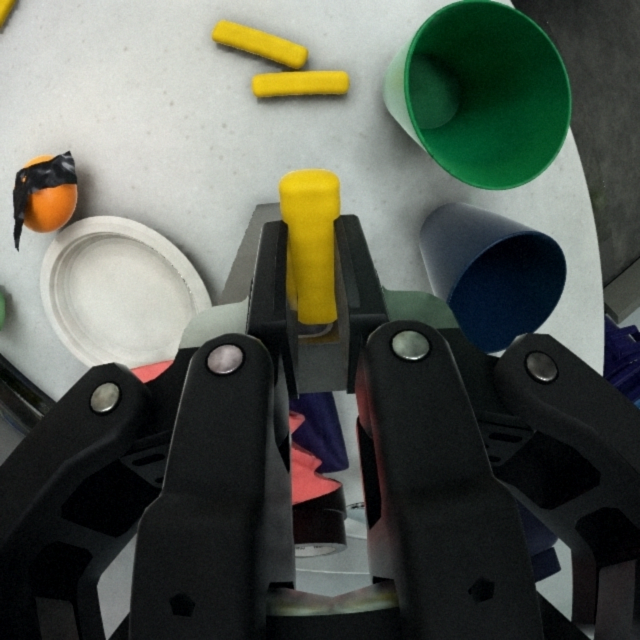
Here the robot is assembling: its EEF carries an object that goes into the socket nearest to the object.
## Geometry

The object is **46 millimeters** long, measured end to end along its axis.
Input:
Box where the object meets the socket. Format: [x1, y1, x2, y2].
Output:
[240, 140, 480, 380]
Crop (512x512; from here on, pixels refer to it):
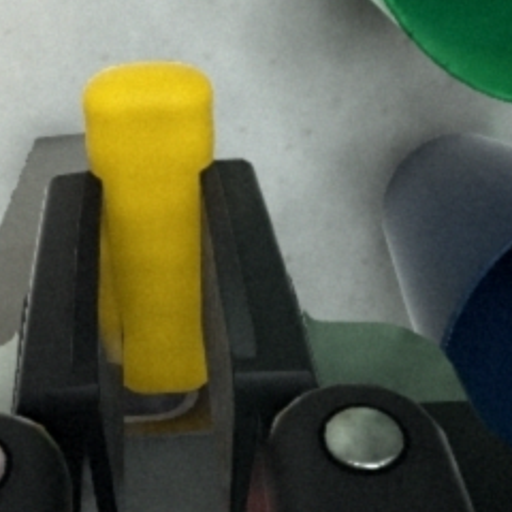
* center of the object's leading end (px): (166, 378)
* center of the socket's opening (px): (132, 390)
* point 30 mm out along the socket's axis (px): (110, 194)
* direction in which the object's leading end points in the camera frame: [0.04, 0.69, 0.72]
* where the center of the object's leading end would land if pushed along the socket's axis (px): (166, 385)
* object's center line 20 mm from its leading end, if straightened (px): (156, 253)

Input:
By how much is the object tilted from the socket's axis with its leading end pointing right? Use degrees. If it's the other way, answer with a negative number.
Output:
0

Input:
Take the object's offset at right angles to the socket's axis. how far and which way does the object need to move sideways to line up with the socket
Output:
4.9 mm left

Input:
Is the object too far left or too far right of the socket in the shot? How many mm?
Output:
Right, 4.9 mm

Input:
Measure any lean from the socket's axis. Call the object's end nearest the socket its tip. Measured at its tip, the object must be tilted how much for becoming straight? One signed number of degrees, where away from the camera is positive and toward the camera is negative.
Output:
-8°
